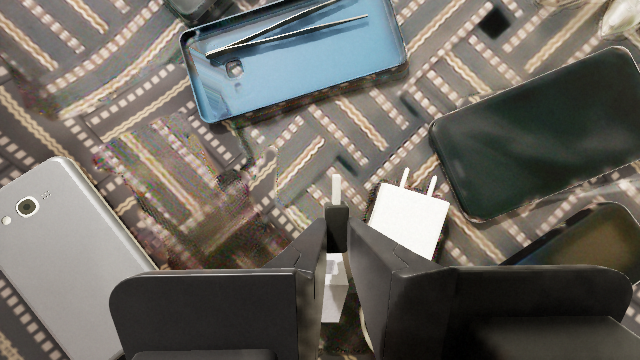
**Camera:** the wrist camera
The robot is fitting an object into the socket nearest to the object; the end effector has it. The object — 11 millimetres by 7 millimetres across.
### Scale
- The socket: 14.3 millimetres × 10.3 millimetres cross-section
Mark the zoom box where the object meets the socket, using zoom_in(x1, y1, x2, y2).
zoom_in(260, 170, 430, 340)
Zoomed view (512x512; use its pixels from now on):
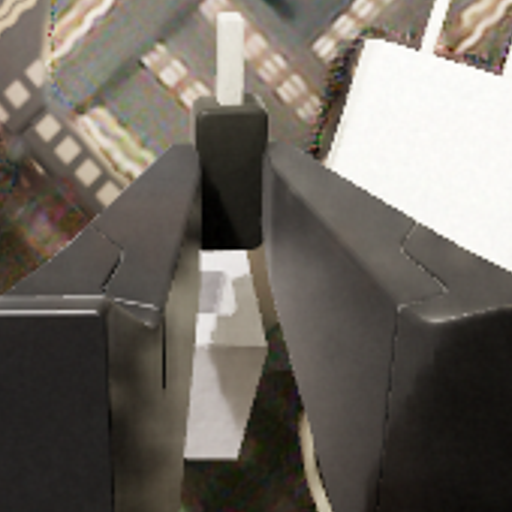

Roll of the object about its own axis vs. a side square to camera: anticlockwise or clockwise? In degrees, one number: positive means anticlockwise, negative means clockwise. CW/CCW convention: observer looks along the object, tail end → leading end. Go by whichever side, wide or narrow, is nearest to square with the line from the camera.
9.5

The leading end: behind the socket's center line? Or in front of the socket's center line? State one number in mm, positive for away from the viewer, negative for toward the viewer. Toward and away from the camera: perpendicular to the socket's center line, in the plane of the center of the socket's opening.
-8.6

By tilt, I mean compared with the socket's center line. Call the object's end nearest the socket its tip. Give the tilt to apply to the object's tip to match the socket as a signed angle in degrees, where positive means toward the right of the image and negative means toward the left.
-10.1°

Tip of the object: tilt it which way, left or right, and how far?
10.1° to the left

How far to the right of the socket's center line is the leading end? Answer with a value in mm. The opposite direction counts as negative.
3.4

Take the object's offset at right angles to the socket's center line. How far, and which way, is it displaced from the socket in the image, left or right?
3.4 mm right

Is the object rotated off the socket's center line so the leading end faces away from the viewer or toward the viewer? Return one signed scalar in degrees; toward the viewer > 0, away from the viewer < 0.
7.5
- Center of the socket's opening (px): (195, 290)
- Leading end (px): (227, 240)
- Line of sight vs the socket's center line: 44.7°
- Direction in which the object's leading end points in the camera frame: [0.00, 0.96, 0.28]
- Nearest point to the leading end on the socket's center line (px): (214, 202)
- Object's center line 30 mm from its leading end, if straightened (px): (264, 78)
